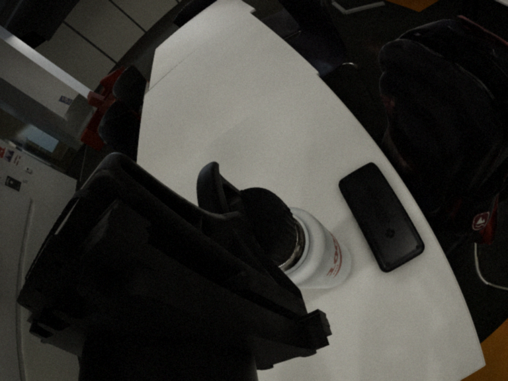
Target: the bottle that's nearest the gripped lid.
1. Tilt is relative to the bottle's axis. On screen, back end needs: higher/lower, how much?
Lower, 4°
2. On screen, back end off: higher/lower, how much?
Higher, 4°
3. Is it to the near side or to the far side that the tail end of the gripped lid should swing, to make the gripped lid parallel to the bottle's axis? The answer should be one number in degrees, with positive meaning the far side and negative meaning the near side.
-3
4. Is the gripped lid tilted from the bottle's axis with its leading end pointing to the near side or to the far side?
near side
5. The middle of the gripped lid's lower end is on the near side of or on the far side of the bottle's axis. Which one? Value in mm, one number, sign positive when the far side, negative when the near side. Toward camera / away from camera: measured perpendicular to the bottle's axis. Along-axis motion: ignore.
-4.0
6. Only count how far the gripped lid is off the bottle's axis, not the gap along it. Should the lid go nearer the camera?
No
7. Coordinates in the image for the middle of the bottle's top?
(269, 239)
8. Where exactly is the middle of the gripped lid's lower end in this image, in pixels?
(258, 234)
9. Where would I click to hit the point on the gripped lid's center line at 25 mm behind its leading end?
(242, 224)
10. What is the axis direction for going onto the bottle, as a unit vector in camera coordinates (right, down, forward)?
[0.51, 0.37, 0.78]
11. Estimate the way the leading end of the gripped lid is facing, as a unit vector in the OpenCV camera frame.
[0.52, 0.43, 0.74]
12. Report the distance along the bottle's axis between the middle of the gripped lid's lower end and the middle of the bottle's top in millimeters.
28.6 mm
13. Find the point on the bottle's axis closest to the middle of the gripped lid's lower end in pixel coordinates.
(254, 233)
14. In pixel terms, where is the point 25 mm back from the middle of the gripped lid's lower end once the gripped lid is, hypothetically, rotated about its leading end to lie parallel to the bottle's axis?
(242, 226)
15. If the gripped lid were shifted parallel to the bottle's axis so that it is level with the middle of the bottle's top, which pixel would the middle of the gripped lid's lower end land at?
(273, 240)
